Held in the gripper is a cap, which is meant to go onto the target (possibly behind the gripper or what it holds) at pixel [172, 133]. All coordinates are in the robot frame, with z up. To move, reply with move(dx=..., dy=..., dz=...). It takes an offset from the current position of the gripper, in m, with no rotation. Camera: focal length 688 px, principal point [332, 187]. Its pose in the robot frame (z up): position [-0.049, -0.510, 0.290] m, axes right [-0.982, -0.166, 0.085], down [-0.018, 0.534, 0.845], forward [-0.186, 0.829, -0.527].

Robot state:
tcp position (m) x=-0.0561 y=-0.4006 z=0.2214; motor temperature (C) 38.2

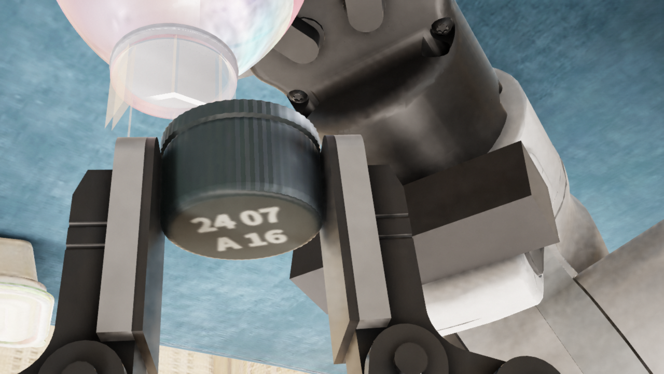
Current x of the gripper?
-0.0561 m

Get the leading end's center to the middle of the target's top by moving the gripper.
move(dx=0.0137, dy=0.0036, dz=-0.0050)
